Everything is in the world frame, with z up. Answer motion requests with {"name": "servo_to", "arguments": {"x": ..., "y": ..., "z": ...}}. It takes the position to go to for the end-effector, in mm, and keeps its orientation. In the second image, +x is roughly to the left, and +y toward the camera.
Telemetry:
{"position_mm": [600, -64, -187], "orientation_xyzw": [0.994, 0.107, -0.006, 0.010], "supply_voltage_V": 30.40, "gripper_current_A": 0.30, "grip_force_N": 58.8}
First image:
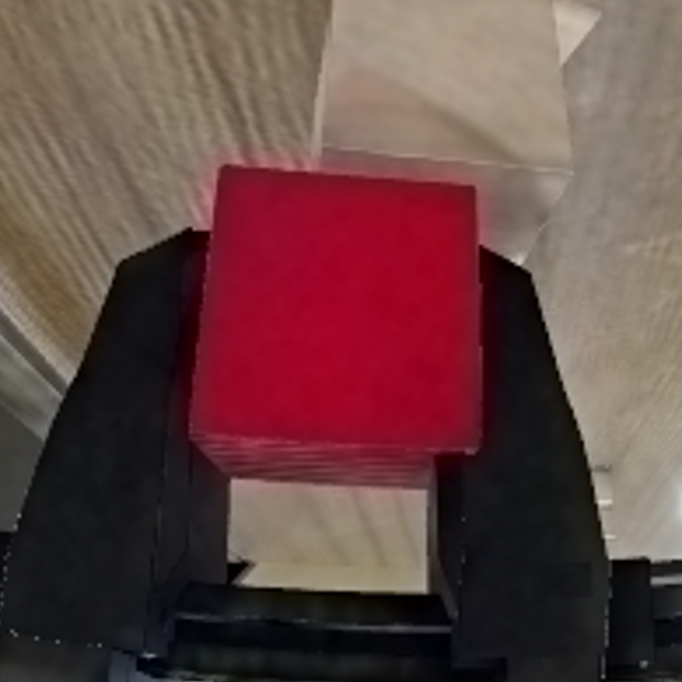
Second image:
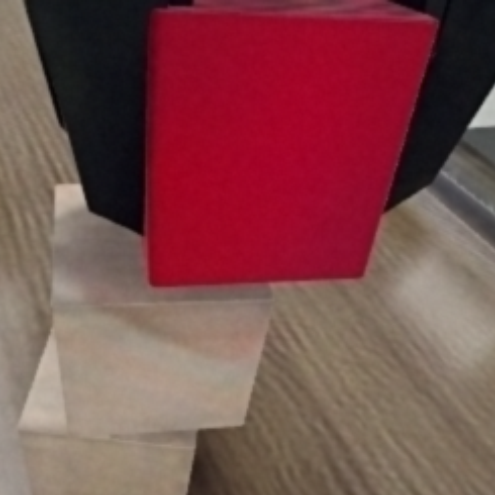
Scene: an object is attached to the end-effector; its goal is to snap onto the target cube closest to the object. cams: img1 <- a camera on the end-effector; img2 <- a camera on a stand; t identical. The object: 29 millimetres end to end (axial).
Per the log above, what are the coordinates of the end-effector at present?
[600, -64, -187]

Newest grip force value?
58.8 N

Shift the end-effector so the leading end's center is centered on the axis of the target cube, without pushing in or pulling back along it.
{"name": "servo_to", "arguments": {"x": 612, "y": -66, "z": -187}}

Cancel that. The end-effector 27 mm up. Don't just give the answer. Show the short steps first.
Now at [600, -64, -187]
Move by [0, 0, 27]
x: 600 + 0 = 600
y: -64 + 0 = -64
z: -187 + 27 = -160
So: {"name": "servo_to", "arguments": {"x": 600, "y": -64, "z": -160}}
